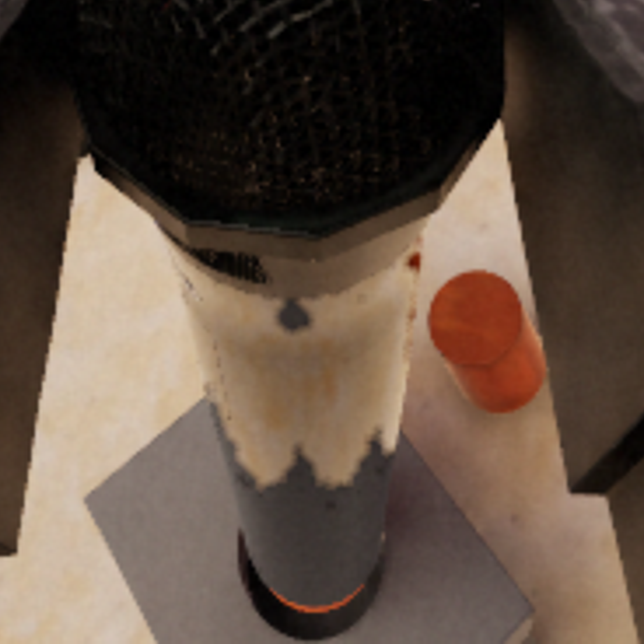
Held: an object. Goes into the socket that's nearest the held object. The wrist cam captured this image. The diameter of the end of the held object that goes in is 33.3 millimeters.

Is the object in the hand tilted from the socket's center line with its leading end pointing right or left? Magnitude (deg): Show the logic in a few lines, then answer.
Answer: Leading end at (314, 532)
50 mm back along its center line: (310, 467)
If it were straight, that would be at (295, 469)
The difference has a component of 14.9 px right
At about 4.67 px/mm, that's 14.9 / 4.67 = 3.2 mm
Its rear end leans asin(3.2 / 50) = 4° that way, so its leading end points left
Answer: left, 4°
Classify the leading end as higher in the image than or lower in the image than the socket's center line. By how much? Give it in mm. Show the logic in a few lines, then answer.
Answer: Leading end at (314, 532), socket at (311, 546)
Gap along the axis ≈ 12.4 mm
Pushed straight in, it lands at (318, 545)
Its miss has a component of 0.3 px up in the image
Scale that way ≈ 4.83 px/mm
Offset = 0.3 / 4.83 = 0.1 mm
Answer: higher, 0.1 mm
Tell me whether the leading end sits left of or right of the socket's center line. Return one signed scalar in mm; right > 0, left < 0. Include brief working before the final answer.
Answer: Leading end at (314, 532), socket at (311, 546)
Gap along the axis ≈ 12.4 mm
Pushed straight in, it lands at (318, 545)
Its miss has a component of 6.9 px right
Scale that way ≈ 3.97 px/mm
Offset = 6.9 / 3.97 = 1.7 mm
Answer: 1.7
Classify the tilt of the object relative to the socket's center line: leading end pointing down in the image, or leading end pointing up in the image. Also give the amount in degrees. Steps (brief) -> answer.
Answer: Leading end at (314, 532)
50 mm back along its center line: (310, 467)
If it were straight, that would be at (295, 469)
The difference has a component of 2.5 px up in the image
At about 5.43 px/mm, that's 2.5 / 5.43 = 0.5 mm
Its rear end leans asin(0.5 / 50) = 1° that way, so its leading end points down in the image
Answer: down, 1°
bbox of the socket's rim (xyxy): [237, 461, 385, 640]
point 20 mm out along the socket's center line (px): (304, 524)
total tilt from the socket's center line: 4°
